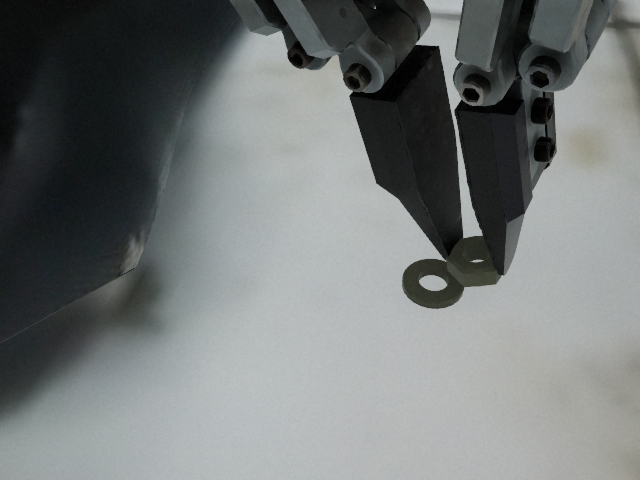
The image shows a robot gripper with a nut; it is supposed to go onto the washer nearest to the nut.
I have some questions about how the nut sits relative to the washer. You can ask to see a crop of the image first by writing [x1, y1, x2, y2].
[370, 180, 620, 430]
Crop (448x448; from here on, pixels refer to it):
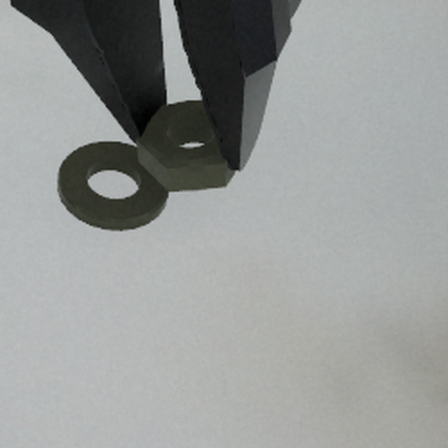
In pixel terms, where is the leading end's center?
[193, 160]
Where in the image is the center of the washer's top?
[113, 178]
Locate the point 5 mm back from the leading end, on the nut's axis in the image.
[191, 136]
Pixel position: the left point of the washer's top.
[58, 168]
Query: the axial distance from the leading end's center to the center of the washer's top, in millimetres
7.6 mm
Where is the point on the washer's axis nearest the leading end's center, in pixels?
[118, 145]
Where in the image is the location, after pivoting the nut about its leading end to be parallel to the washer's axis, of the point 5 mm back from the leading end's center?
[198, 137]
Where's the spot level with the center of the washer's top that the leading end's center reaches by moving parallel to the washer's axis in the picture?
[186, 194]
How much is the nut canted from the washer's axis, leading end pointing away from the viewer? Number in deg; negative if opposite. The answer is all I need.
-1
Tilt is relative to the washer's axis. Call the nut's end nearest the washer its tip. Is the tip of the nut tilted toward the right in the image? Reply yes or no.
yes
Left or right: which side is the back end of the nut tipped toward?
Left
